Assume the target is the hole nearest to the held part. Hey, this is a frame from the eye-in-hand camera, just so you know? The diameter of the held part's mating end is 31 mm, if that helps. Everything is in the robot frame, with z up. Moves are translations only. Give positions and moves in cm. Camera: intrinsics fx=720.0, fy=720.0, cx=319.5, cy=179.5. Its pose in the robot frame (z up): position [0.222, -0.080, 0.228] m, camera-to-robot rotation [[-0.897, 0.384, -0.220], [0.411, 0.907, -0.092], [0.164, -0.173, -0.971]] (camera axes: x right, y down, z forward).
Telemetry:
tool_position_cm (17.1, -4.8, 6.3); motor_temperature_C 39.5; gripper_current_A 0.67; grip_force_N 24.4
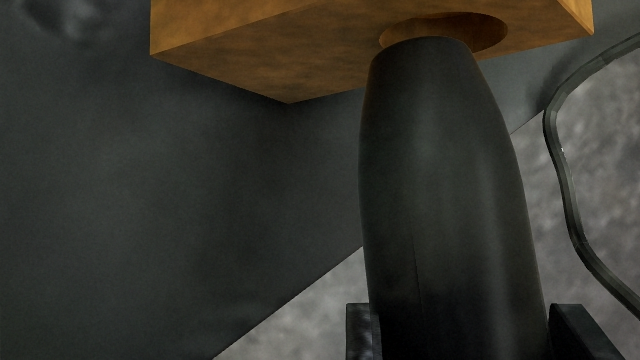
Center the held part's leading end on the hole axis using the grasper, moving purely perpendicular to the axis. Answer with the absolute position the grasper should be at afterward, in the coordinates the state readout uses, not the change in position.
(16.6, -4.6, 6.5)

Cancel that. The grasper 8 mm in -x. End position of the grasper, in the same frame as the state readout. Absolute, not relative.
(16.3, -4.8, 6.3)

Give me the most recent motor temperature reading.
39.5 C
